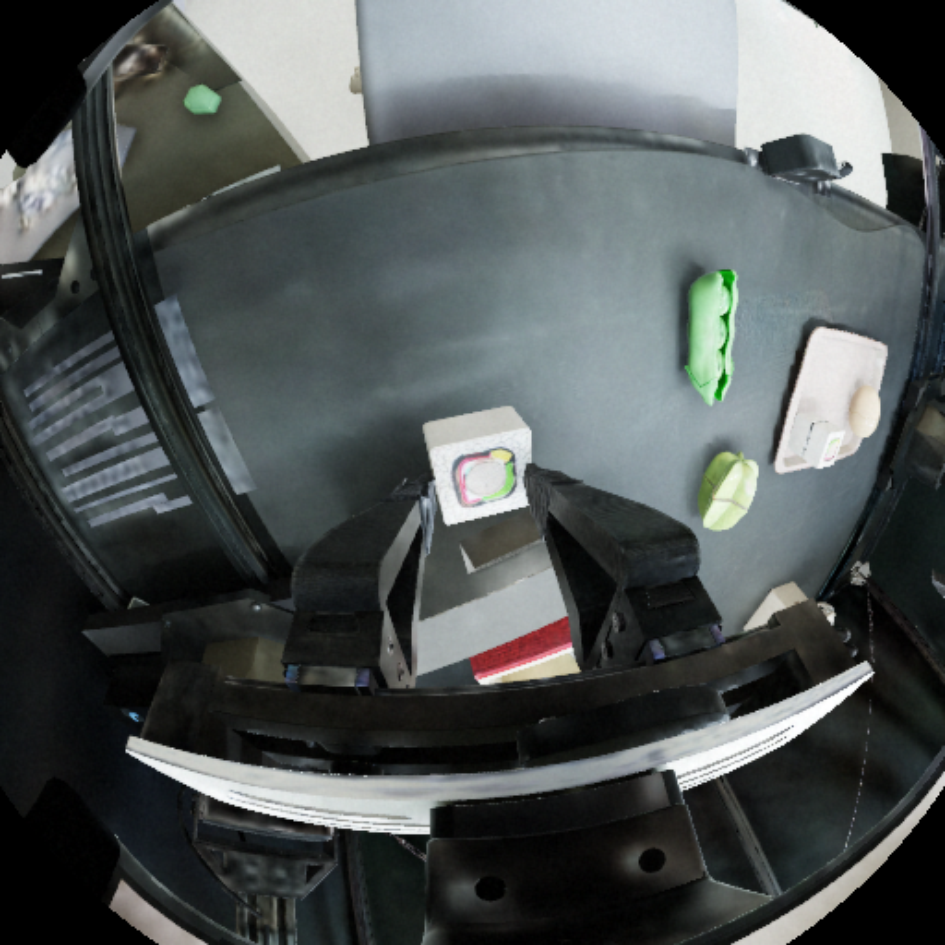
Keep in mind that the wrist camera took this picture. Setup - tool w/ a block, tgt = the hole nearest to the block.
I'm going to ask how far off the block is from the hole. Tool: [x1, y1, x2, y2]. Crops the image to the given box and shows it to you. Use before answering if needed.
[380, 350, 650, 620]
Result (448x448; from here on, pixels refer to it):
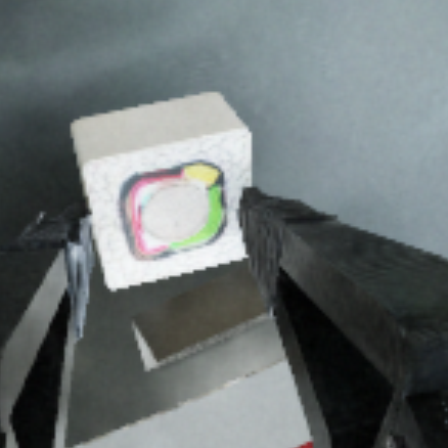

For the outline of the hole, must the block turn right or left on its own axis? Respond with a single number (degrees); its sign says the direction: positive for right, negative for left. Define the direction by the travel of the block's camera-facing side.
0

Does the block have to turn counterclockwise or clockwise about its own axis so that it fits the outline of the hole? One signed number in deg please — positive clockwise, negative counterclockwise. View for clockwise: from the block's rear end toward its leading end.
0

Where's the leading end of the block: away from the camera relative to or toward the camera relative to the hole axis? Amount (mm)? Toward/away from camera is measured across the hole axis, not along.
toward, 0.2 mm

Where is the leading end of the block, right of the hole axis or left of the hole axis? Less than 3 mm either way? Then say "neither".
neither

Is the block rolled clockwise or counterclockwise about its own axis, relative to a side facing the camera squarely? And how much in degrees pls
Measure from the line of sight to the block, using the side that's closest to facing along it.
counterclockwise, 11°

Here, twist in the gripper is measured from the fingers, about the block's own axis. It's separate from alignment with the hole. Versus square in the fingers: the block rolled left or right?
right

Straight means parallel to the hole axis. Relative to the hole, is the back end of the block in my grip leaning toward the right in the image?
Yes

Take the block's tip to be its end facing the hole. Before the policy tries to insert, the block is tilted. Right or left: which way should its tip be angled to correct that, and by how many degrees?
Right, 14 degrees
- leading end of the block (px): x=171, y=248
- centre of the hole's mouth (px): x=201, y=315
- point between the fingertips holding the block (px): x=162, y=209
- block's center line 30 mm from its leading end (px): x=160, y=147
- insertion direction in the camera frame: [0.35, 0.76, 0.55]
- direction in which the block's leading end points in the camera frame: [0.10, 0.81, 0.57]
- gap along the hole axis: 26.1 mm
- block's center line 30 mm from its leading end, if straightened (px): x=128, y=155
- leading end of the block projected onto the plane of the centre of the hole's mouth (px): x=202, y=315
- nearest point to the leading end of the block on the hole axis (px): x=170, y=248
